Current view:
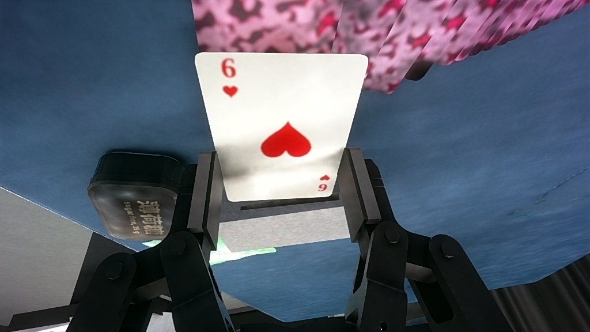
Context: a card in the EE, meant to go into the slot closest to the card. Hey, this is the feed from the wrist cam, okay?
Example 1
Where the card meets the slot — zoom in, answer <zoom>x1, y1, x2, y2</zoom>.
<zoom>120, 20, 390, 290</zoom>
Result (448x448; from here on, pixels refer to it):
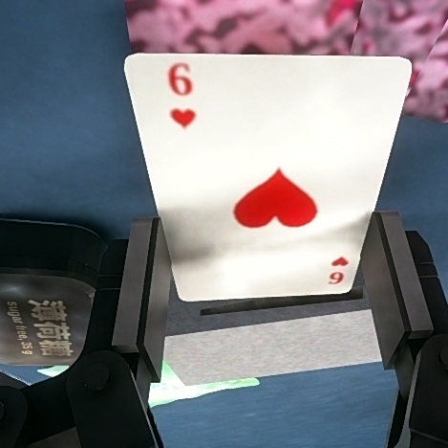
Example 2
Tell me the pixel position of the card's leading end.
[266, 297]
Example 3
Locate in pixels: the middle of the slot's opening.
[281, 301]
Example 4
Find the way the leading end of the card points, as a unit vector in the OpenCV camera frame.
[-0.05, 0.63, 0.78]
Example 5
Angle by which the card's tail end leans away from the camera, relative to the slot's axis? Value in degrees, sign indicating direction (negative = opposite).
1
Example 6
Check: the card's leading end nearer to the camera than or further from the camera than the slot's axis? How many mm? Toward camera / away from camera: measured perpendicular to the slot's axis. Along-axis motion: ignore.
nearer, 5.9 mm
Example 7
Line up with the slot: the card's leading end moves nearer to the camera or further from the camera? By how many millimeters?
further, 5.9 mm
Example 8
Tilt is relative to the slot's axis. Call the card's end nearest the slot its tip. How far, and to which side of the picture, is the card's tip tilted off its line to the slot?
9° to the left
